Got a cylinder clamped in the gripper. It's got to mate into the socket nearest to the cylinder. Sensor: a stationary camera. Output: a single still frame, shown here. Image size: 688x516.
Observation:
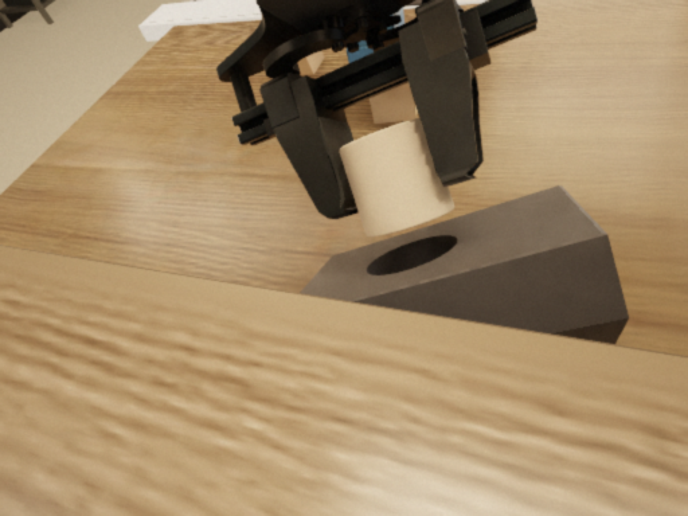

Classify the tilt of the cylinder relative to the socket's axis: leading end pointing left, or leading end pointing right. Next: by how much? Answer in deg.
2.3° left
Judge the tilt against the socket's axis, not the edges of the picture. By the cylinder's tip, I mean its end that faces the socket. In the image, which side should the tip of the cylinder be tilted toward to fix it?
Right
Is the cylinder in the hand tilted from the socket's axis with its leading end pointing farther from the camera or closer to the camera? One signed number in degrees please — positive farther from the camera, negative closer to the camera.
-4.3
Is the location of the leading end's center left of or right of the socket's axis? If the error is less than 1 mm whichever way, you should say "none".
right
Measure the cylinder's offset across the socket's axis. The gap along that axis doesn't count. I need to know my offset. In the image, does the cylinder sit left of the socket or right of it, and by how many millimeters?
Right of it, 3.4 mm
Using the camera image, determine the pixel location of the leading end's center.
(409,222)
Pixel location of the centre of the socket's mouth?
(410,254)
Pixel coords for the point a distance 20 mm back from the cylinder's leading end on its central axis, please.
(391,164)
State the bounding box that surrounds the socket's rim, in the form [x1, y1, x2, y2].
[366, 235, 457, 275]
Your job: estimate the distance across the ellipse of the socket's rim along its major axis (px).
96
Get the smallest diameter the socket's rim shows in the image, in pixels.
25
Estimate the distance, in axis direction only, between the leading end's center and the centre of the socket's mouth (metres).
0.0115
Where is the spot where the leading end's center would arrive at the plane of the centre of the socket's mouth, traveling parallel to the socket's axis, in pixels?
(421,253)
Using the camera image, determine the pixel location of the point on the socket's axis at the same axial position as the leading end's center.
(399,223)
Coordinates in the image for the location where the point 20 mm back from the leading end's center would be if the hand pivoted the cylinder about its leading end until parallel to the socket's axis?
(389,165)
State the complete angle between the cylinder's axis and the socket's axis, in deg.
4.9
